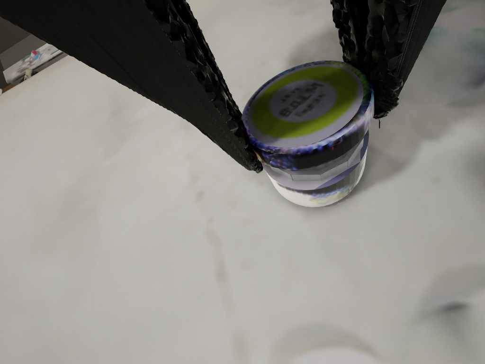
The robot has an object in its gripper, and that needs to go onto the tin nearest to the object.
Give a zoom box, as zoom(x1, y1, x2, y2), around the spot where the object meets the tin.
zoom(200, 10, 420, 230)
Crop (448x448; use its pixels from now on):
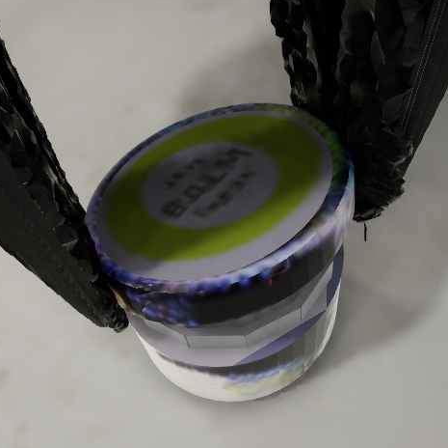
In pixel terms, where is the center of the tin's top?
(220, 242)
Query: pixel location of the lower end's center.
(214, 220)
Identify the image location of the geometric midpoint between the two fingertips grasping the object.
(225, 256)
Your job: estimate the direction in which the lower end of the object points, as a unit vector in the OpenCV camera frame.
[0.37, 0.56, 0.74]
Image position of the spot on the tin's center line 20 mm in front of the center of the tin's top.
(202, 157)
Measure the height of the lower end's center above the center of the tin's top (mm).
5.9 mm
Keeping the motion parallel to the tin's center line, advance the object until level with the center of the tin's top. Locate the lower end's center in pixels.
(219, 241)
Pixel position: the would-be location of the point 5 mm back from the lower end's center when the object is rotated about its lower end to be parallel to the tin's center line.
(209, 199)
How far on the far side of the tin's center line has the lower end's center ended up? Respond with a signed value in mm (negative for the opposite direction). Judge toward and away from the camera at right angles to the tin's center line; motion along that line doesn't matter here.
0.3
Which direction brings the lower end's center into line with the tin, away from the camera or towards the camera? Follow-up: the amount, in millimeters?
towards, 0.3 mm
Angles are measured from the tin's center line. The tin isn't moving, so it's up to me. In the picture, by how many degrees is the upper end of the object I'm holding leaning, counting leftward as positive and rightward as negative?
1.5°
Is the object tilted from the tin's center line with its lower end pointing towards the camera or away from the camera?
towards
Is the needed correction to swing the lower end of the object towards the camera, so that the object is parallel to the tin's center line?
no
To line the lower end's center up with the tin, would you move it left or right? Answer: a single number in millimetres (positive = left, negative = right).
-0.2
